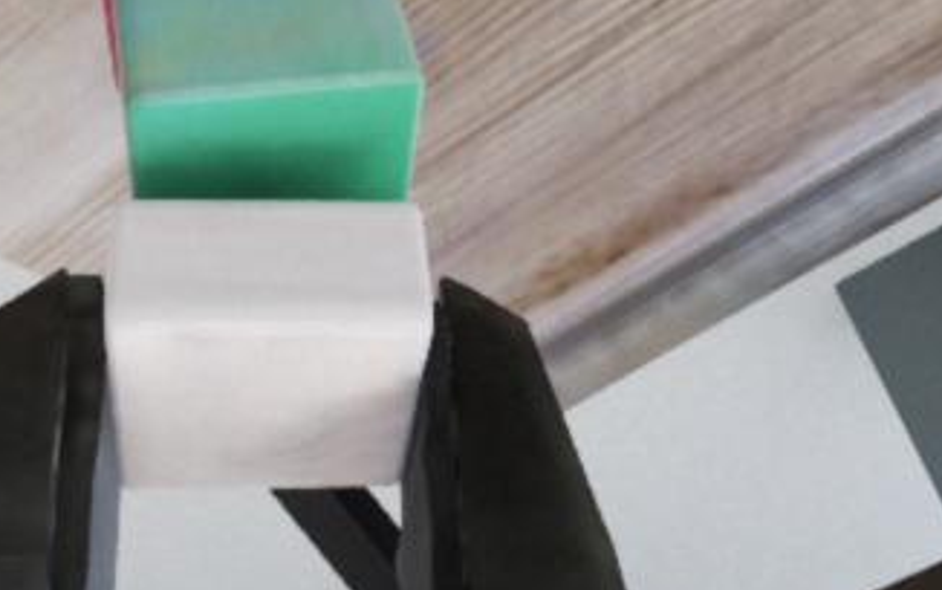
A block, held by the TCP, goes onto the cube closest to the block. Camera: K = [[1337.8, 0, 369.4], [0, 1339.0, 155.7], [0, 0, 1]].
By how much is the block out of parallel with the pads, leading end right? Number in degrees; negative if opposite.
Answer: 0
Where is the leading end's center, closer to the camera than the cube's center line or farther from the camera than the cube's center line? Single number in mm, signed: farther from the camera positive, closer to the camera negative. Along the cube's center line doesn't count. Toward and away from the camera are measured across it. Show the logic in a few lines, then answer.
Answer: Leading end at [262, 287], cube at [276, 189]
Gap along the axis ≈ 7.8 mm
Pushed straight on, it lands at [253, 229]
Its miss has a component of 35.9 px farther from the camera
Scale that way ≈ 6.03 px/mm
Offset = 35.9 / 6.03 = 6.0 mm
So: 6.0
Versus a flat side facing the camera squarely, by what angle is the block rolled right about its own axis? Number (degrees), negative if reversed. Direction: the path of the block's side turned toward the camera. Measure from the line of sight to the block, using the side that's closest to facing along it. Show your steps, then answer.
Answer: Across its leading end, its midline runs from [119, 287] to [403, 288]
Square to the camera, that would run from [119, 291] to [403, 284]
So it's rolled about 2° right
So: 2
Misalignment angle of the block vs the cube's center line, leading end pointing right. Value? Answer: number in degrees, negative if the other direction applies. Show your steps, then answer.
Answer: Leading end at [262, 287]
10 mm back along its center line: [264, 370]
If it were straight, that would be at [275, 369]
The difference has a component of 11.5 px left
At about 10.22 px/mm, that's 11.5 / 10.22 = 1.1 mm
Its rear end leans asin(1.1 / 10) = 6° that way, so its leading end points right
So: 6
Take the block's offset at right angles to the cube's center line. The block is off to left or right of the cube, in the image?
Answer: Left
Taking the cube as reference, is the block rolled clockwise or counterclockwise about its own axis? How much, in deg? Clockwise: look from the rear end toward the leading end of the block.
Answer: 1° clockwise
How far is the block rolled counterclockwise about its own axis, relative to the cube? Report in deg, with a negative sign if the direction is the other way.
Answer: -1
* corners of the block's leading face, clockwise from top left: [111, 190], [420, 193], [388, 368], [126, 370]
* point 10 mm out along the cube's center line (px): [289, 265]
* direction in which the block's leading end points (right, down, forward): [-0.06, -0.74, 0.66]
